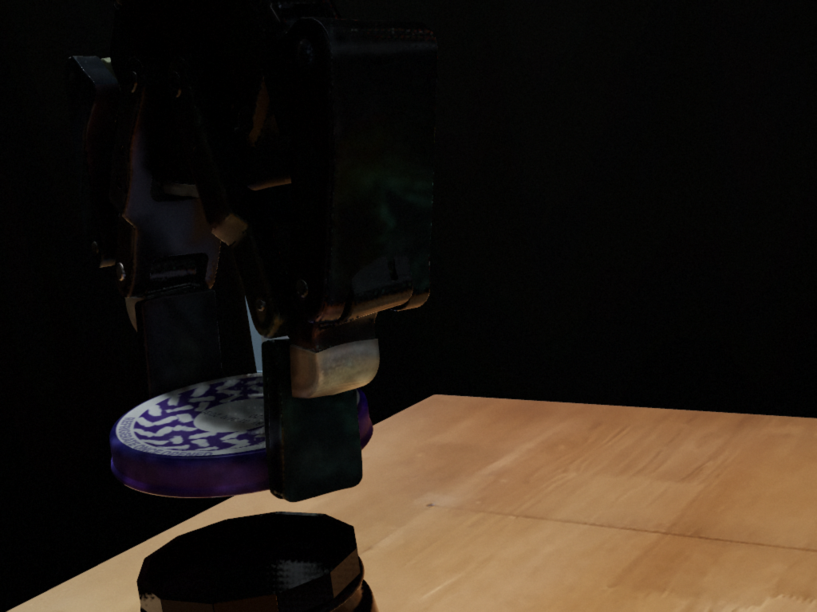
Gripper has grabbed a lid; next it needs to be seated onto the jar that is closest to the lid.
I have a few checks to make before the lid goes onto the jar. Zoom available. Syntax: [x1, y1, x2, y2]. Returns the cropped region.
[30, 132, 510, 612]
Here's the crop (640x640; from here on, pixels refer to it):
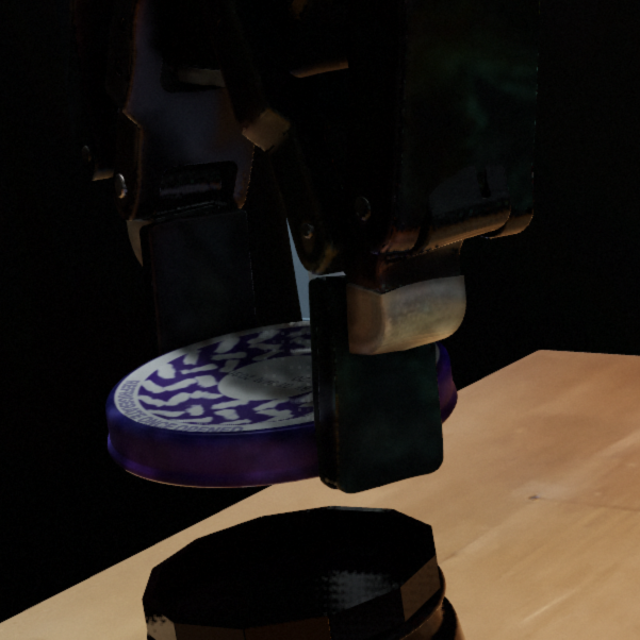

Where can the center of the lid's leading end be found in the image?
(285, 416)

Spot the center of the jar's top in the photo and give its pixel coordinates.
(291, 561)

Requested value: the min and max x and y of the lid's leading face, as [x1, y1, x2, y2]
[109, 359, 457, 489]

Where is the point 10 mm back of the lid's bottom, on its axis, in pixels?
(278, 368)

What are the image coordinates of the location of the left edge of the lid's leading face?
(108, 444)

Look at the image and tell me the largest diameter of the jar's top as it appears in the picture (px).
297 px

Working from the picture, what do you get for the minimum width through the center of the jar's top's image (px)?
110 px

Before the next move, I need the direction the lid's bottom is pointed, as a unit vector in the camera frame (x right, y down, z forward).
[0.09, 0.97, 0.23]

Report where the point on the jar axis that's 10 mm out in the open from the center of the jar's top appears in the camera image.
(284, 515)

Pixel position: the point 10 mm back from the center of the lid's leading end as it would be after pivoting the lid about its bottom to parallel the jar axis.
(278, 367)

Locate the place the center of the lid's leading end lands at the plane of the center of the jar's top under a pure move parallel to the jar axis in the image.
(310, 579)

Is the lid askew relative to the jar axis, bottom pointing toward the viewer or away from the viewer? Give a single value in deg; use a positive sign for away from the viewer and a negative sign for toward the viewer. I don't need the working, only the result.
3.6

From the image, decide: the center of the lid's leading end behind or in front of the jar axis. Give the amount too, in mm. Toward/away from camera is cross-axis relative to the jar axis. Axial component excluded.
in front, 11 mm

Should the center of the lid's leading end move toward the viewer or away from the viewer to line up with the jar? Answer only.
away
